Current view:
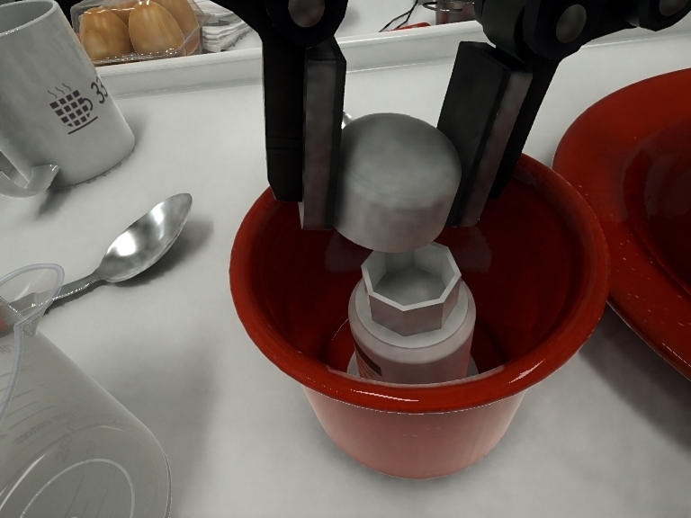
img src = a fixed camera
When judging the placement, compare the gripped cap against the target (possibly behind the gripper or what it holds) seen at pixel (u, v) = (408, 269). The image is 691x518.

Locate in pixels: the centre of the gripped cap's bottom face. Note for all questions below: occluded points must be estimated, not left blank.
x=384, y=200
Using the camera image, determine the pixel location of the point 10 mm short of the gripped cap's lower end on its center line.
x=393, y=170
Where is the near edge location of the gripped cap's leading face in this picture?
x=383, y=251
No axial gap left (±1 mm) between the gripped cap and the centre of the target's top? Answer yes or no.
No
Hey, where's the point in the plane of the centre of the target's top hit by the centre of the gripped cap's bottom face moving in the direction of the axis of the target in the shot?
x=387, y=248
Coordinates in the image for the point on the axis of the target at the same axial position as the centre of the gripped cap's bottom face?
x=407, y=222
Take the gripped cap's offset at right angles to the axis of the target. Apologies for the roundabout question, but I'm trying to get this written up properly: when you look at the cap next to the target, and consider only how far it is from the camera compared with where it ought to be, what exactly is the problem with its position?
It's too far from the camera
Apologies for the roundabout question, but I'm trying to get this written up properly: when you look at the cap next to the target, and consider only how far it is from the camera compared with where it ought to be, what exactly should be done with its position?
Move it closer to the camera
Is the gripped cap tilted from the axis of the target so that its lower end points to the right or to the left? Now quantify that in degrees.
Left, 15°
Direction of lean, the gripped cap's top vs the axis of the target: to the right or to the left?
Right
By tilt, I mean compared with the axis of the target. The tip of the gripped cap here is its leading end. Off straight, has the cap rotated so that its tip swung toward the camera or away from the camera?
Away from the camera
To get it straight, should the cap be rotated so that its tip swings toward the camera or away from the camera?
Toward the camera
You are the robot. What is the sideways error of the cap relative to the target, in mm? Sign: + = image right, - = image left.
-5 mm
